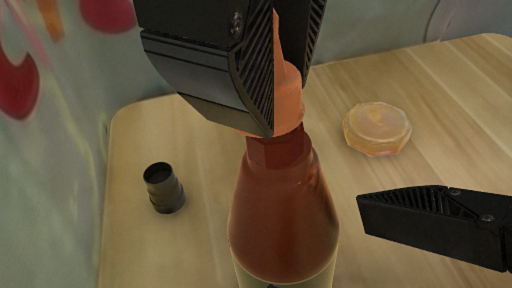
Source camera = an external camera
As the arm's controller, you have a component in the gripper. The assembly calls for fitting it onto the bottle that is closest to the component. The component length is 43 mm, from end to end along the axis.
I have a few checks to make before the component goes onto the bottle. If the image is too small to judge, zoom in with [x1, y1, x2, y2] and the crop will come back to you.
[180, 40, 320, 180]
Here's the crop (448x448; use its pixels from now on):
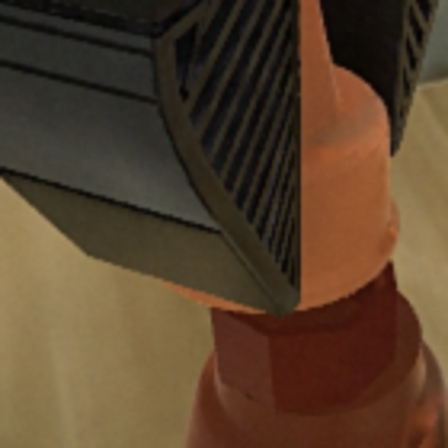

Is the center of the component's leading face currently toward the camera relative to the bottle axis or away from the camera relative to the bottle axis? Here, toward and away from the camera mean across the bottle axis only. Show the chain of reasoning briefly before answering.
Lower end at x=267, y=231, bottle at x=299, y=267
Gap along the axis ≈ 4.9 mm
Pushed straight on, it lands at x=269, y=260
Its miss has a component of 8.4 px away from the camera
Scale that way ≈ 5.42 px/mm
Offset = 8.4 / 5.42 = 1.5 mm
=> Away

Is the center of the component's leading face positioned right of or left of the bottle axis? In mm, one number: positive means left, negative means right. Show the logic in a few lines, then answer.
Lower end at x=267, y=231, bottle at x=299, y=267
Gap along the axis ≈ 4.9 mm
Pushed straight on, it lands at x=269, y=260
Its miss has a component of 28.8 px left
Scale that way ≈ 7.91 px/mm
Offset = 28.8 / 7.91 = 3.6 mm
=> 3.6

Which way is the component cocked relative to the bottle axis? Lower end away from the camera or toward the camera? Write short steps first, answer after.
Lower end at x=267, y=231
10 mm back along its center line: x=265, y=163
If it were straight, that would be at x=262, y=168
The difference has a component of 5.1 px away from the camera
At about 5.31 px/mm, that's 5.1 / 5.31 = 1.0 mm
Its back end leans asin(1.0 / 10) = 6° that way, so its lower end points toward the camera
=> Toward

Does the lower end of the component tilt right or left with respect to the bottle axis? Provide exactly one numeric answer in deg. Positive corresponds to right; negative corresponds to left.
-3

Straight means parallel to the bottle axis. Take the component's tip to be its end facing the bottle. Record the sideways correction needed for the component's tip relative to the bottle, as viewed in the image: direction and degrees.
Right, 3°
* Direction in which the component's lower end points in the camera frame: [0.03, 0.75, 0.66]
